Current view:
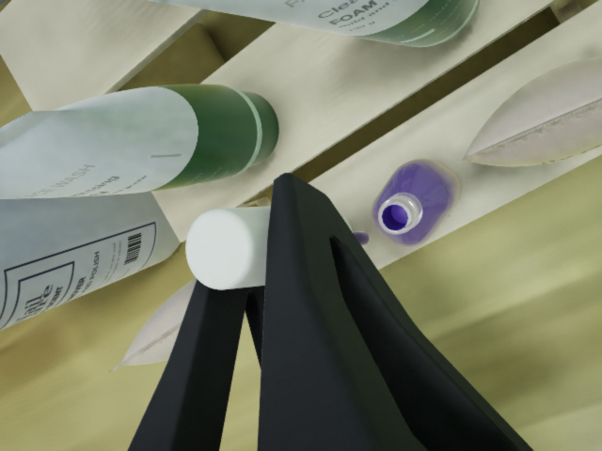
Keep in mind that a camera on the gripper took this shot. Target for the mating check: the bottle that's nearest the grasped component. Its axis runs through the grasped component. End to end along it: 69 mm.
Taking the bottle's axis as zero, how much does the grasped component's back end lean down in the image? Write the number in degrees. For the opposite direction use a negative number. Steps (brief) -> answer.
Leading end at x=364, y=238
50 mm back along its center line: x=270, y=245
If it were straight, that would be at x=288, y=293
The difference has a component of 44.2 px up in the image
At about 4.86 px/mm, that's 44.2 / 4.86 = 9.1 mm
Its back end leans asin(9.1 / 50) = 10° that way, so its leading end points down in the image
So: -10
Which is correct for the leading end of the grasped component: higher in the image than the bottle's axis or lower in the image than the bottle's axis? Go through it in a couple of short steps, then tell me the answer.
Leading end at x=364, y=238, bottle at x=394, y=217
Gap along the axis ≈ 46.5 mm
Pushed straight in, it lands at x=404, y=208
Its miss has a component of 9.8 px up in the image
Scale that way ≈ 2.88 px/mm
Offset = 9.8 / 2.88 = 3.4 mm
So: higher
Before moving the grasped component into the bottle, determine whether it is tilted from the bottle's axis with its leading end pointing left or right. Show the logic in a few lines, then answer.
Leading end at x=364, y=238
50 mm back along its center line: x=270, y=245
If it were straight, that would be at x=288, y=293
The difference has a component of 20.2 px left
At about 4.63 px/mm, that's 20.2 / 4.63 = 4.4 mm
Its back end leans asin(4.4 / 50) = 5° that way, so its leading end points right
So: right
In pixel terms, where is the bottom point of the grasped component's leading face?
x=363, y=245
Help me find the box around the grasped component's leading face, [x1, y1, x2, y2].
[357, 231, 370, 245]
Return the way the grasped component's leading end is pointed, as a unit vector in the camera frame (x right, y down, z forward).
[0.46, -0.01, 0.89]
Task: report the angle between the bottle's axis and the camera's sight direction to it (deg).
18 deg
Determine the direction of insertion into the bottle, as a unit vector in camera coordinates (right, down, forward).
[0.39, -0.20, 0.90]
